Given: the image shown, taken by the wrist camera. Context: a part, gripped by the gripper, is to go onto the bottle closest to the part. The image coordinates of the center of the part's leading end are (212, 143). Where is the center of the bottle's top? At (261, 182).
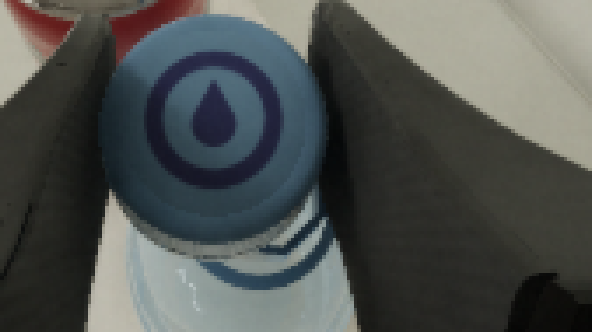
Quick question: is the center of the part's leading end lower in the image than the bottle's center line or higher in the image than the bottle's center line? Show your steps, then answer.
Lower end at (212, 143), bottle at (261, 182)
Gap along the axis ≈ 30.5 mm
Pushed straight on, it lands at (211, 190)
Its miss has a component of 8.6 px down in the image
Scale that way ≈ 5.72 px/mm
Offset = 8.6 / 5.72 = 1.5 mm
So: lower
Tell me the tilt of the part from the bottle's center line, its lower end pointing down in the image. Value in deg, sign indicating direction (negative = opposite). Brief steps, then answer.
Lower end at (212, 143)
10 mm back along its center line: (213, 123)
If it were straight, that would be at (213, 122)
The difference has a component of 0.8 px down in the image
At about 7.36 px/mm, that's 0.8 / 7.36 = 0.1 mm
Its tail end leans asin(0.1 / 10) = 1° that way, so its lower end points up in the image
So: -1
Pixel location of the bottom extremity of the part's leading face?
(211, 261)
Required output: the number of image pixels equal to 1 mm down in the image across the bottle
5.7
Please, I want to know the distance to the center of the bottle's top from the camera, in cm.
14.2 cm
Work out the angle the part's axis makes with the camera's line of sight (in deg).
15°
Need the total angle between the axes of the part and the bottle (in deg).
1°
